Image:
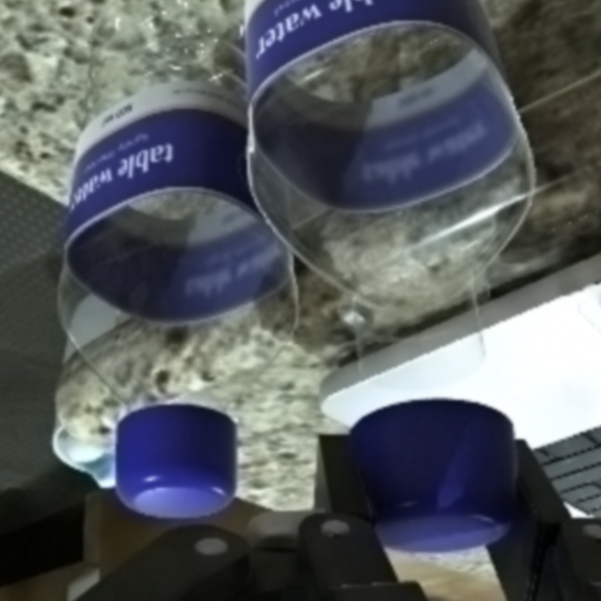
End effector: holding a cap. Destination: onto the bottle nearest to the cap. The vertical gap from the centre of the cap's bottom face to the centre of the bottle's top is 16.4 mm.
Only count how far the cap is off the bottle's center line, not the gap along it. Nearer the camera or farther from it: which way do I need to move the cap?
Farther from it.
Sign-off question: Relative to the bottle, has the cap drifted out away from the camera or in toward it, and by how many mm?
In toward the camera, 2 mm
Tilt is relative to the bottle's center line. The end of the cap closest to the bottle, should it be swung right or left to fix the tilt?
It should be swung left.
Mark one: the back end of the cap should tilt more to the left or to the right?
right
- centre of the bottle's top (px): (422, 362)
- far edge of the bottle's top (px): (426, 390)
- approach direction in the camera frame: [-0.04, -0.92, 0.39]
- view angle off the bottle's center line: 62°
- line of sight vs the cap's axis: 66°
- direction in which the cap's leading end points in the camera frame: [0.03, -0.92, 0.38]
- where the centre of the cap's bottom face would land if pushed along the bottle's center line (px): (421, 357)
